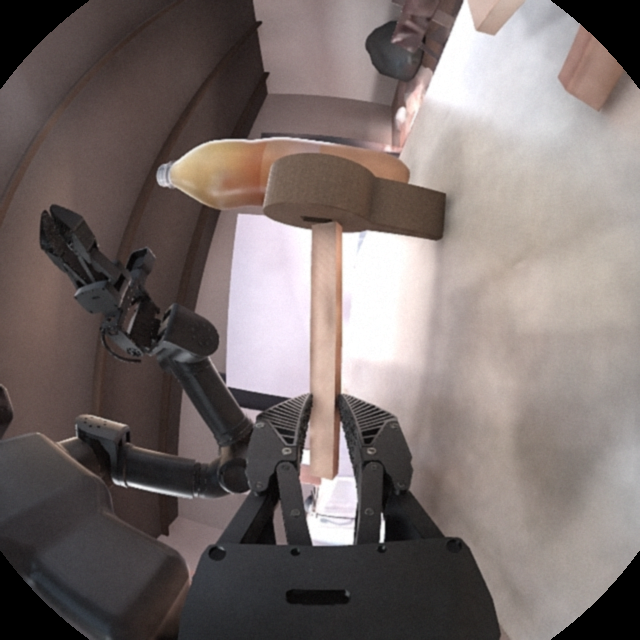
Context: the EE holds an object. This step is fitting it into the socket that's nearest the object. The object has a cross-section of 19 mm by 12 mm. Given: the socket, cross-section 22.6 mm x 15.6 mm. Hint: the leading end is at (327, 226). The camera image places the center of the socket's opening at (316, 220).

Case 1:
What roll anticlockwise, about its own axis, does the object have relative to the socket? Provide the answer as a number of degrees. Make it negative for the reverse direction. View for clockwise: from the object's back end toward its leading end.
19
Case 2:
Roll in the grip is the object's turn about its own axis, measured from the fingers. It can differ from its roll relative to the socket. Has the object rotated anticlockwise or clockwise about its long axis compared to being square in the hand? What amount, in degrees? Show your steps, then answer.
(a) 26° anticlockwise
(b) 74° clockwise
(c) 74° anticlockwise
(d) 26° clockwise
Across its leading end, its midline runs from (315, 227) to (339, 224)
Square in the fingers, that would run from (314, 225) to (340, 226)
So it's rolled about 26° anticlockwise
=> a
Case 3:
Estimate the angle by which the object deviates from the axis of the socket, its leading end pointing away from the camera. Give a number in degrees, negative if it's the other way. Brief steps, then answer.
If it were straight, the object would be seen about 77° from end-on
It's seen about 69° from end-on
Its back end leans 77 - 69 = 8° nearer to the camera, so its leading end points further from the camera
=> 8
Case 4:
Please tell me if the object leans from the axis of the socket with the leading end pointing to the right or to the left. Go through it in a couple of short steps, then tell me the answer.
Leading end at (327, 226)
50 mm back along its center line: (326, 293)
If it were straight, that would be at (317, 292)
The difference has a component of 8.7 px to the right
At about 1.4 px/mm, that's 8.7 / 1.4 = 6.2 mm
Its back end leans asin(6.2 / 50) = 7° that way, so its leading end points to the left
=> Left
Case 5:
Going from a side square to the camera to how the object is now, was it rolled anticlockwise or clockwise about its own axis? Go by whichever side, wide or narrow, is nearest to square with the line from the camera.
Anticlockwise
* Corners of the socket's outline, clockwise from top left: (299, 215), (331, 219), (332, 224), (303, 221)
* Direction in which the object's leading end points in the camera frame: [0.01, -1.00, 0.02]
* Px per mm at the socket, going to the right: 1.4
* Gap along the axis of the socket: 3.0 mm
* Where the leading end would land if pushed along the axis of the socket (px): (327, 222)
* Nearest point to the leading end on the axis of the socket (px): (316, 223)
